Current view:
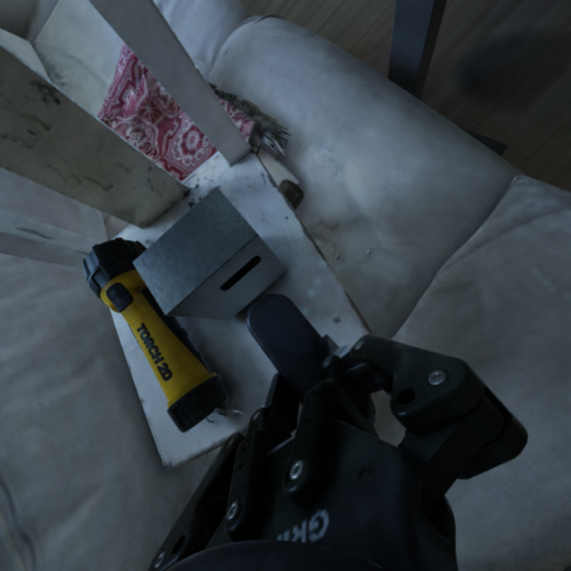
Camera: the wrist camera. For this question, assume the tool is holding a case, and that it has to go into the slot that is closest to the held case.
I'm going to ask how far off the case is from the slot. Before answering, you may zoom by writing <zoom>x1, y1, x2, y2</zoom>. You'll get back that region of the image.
<zoom>140, 230, 310, 400</zoom>
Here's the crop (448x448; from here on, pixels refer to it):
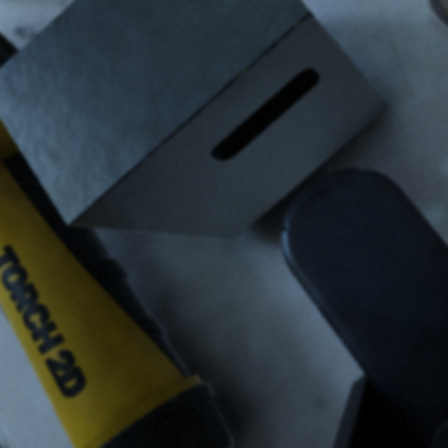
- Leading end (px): (313, 187)
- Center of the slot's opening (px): (266, 115)
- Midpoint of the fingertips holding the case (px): (446, 353)
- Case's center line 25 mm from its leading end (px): (366, 256)
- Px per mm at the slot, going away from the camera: 1.4
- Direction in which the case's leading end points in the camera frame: [-0.61, -0.74, 0.26]
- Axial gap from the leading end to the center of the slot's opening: 25.0 mm
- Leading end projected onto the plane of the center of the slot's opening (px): (263, 124)
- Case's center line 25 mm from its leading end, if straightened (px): (366, 255)
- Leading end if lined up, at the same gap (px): (316, 180)
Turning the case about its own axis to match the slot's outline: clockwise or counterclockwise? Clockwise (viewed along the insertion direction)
Counterclockwise
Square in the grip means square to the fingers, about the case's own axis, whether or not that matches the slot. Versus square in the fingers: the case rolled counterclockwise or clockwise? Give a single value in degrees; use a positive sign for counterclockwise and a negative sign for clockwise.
-18
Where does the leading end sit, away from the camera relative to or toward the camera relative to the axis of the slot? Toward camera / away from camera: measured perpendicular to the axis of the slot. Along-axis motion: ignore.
Away
